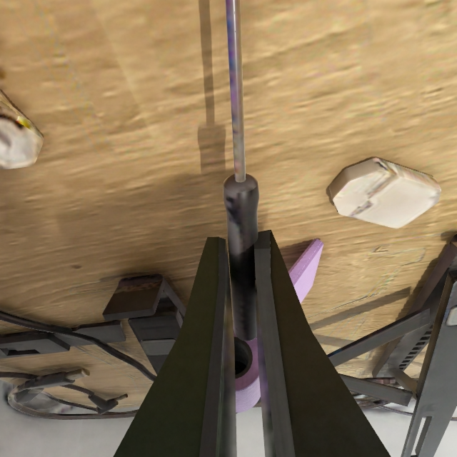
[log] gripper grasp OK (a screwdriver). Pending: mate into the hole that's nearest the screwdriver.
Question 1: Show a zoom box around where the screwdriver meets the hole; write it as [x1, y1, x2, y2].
[180, 260, 310, 390]
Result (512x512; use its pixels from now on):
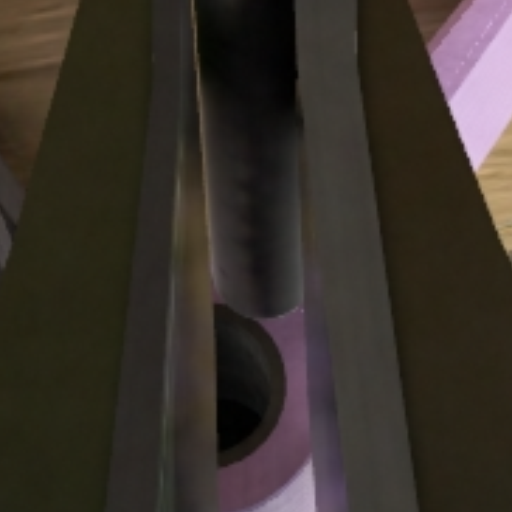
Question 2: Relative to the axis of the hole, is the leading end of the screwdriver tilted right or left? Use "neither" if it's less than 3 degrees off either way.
neither
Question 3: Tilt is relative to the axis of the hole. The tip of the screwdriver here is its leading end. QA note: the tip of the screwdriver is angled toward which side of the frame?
Left
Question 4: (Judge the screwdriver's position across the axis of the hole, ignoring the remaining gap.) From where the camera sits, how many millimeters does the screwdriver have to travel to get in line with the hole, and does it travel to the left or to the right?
6.1 mm, to the left
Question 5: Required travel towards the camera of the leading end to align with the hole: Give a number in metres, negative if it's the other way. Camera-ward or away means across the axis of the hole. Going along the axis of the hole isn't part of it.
+0.0032
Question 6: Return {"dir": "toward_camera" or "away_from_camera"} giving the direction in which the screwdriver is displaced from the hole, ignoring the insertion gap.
{"dir": "away_from_camera"}
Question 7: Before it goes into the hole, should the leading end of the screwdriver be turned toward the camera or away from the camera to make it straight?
away
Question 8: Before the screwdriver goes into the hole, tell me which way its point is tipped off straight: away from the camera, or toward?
Toward
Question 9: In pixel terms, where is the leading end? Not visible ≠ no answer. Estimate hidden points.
(263, 280)
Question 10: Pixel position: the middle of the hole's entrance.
(204, 383)
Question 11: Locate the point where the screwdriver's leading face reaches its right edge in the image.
(313, 274)
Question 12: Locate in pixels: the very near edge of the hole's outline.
(212, 453)
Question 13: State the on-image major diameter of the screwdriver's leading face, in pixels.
101 px
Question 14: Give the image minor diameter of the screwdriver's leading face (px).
88 px
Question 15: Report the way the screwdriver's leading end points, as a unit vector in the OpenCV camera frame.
[0.06, 0.75, 0.66]
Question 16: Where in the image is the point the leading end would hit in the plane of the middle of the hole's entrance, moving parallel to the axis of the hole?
(267, 338)
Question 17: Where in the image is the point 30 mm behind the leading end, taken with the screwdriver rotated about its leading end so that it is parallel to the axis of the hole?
(251, 112)
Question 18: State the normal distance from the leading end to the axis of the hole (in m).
0.0069 m
